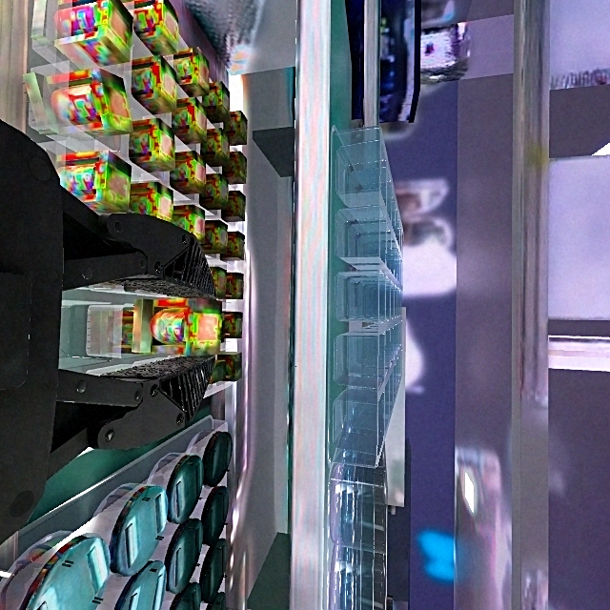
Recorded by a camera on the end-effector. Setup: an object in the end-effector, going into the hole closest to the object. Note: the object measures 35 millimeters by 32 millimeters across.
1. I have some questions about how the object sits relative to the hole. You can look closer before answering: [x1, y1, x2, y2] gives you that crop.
[0, 130, 290, 420]
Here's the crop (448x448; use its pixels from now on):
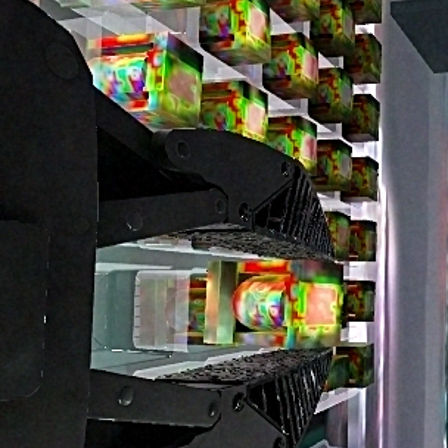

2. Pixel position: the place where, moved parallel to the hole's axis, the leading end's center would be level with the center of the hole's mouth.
(168, 300)

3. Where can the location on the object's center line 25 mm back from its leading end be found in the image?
(276, 303)

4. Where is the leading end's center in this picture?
(239, 302)

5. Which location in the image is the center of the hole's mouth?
(136, 314)

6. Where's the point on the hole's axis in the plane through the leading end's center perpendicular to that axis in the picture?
(212, 316)

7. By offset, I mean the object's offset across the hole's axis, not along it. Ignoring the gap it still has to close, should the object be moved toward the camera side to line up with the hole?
Yes

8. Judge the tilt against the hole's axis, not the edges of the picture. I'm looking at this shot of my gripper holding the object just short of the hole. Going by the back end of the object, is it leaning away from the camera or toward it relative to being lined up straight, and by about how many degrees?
Toward the camera, 21°

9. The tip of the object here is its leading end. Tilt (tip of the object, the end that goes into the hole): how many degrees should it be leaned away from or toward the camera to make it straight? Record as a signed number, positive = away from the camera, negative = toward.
-21°

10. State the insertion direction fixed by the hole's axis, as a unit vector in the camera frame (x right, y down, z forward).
[-0.98, -0.01, 0.21]

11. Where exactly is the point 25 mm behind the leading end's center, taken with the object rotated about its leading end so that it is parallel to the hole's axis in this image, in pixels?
(292, 303)

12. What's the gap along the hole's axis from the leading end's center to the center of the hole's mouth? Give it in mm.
36 mm

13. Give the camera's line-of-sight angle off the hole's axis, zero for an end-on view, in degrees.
44

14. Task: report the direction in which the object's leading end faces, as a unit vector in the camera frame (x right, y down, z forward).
[-0.84, 0.02, 0.55]

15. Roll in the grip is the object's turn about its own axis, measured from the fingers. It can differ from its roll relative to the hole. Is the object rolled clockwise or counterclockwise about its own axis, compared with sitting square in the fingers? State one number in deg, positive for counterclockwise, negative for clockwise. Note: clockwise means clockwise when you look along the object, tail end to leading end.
-1

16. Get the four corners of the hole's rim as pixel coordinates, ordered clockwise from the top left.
(92, 262), (176, 267), (173, 357), (87, 371)
